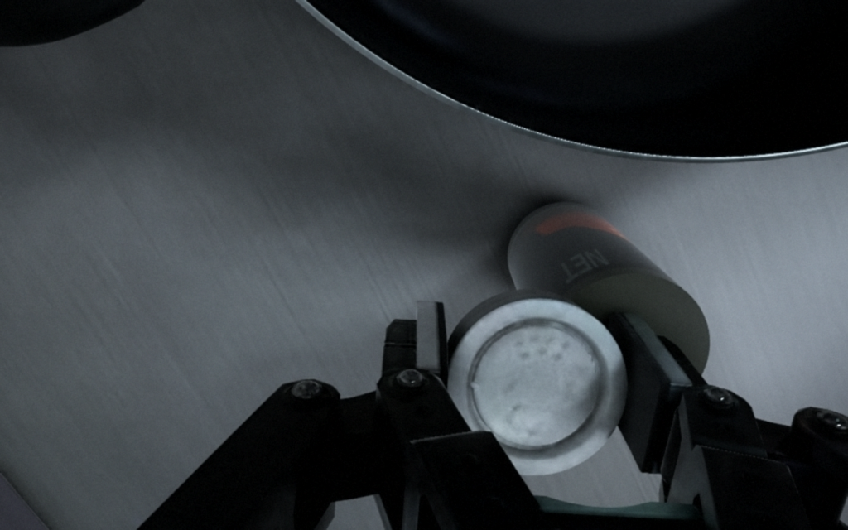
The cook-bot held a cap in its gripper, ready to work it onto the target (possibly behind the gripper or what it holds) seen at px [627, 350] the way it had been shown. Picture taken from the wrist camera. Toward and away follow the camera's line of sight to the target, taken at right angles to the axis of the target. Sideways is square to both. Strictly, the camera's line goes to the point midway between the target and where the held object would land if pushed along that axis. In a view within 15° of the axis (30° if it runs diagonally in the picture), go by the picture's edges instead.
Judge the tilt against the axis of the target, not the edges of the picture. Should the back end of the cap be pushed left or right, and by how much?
Left, 7°
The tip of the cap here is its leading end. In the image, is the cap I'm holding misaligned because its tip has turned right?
No
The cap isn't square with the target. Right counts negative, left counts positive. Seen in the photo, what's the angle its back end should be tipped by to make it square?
7°
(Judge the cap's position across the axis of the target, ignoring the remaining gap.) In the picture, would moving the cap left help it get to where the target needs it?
No
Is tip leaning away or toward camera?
away
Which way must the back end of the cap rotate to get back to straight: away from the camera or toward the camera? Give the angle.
Away from the camera, 6°
